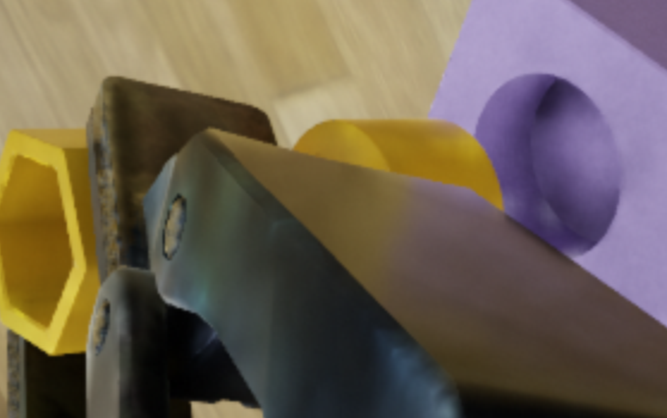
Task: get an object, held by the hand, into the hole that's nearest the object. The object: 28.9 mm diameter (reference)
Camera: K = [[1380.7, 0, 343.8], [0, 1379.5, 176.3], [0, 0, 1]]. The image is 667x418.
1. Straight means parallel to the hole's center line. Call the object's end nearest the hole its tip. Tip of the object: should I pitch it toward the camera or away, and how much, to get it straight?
Away, 1.8°

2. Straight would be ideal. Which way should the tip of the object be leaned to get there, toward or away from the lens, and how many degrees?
Away from the lens, 1.8°

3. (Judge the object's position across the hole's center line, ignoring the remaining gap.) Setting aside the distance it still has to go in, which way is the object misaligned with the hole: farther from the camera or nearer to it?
Farther

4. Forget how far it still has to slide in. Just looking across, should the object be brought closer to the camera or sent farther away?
closer

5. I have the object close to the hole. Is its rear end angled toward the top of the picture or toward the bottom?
Top

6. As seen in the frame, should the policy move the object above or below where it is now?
Above
